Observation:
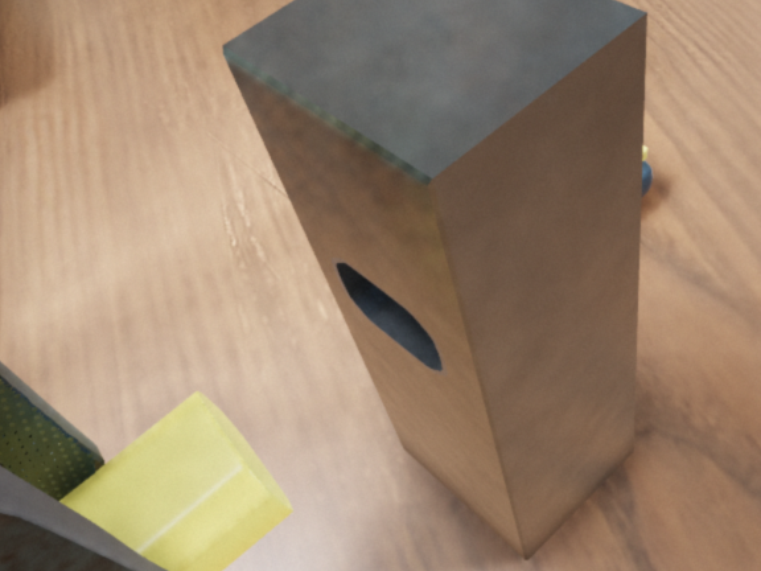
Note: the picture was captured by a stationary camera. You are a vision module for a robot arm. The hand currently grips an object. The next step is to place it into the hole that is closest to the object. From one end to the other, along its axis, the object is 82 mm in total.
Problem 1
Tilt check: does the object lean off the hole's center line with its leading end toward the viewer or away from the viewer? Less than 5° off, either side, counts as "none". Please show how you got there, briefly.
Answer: If it were straight, the object would be seen about 88° from end-on
It's seen about 96° from end-on
Its tail end leans 96 - 88 = 8° away from the viewer, so its leading end points toward the viewer
Final answer: toward

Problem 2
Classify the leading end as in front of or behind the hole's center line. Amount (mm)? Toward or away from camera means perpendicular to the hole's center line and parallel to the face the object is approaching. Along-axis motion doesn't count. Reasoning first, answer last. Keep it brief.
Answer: Leading end at (245, 449), hole at (388, 316)
Gap along the axis ≈ 32.0 mm
Pushed straight in, it lands at (403, 316)
Its miss has a component of 11.6 px toward the viewer
Scale that way ≈ 1.65 px/mm
Offset = 11.6 / 1.65 = 7.0 mm
Final answer: 7.0 mm in front

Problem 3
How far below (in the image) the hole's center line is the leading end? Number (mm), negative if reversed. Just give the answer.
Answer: 1.7
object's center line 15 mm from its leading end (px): (162, 516)
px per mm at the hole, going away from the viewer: 1.6
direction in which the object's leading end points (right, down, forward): [0.75, -0.64, 0.17]
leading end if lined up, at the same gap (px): (236, 441)
